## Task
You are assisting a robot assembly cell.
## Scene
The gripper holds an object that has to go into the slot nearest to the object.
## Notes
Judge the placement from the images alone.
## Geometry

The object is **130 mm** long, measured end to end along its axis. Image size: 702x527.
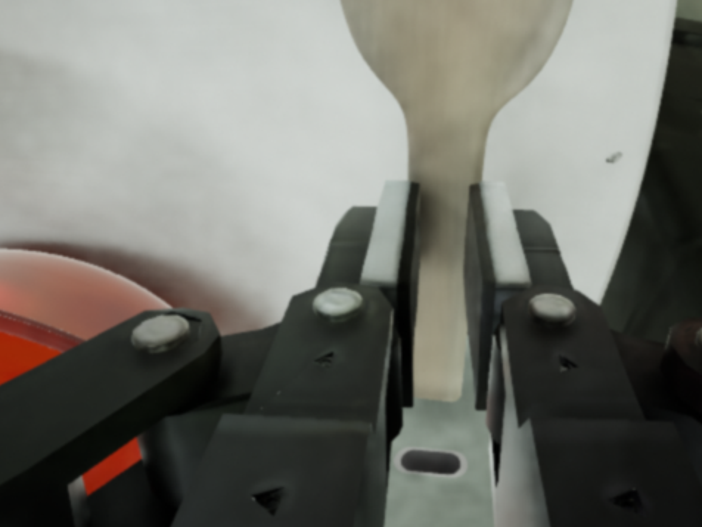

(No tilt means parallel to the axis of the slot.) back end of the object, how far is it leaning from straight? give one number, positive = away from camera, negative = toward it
-6°
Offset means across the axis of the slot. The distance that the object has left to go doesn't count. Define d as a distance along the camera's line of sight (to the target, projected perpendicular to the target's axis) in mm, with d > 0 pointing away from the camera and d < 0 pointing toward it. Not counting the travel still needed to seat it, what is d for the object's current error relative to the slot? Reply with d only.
10
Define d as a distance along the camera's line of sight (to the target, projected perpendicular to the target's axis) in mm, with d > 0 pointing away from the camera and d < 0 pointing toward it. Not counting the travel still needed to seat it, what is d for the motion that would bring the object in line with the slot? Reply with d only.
-10
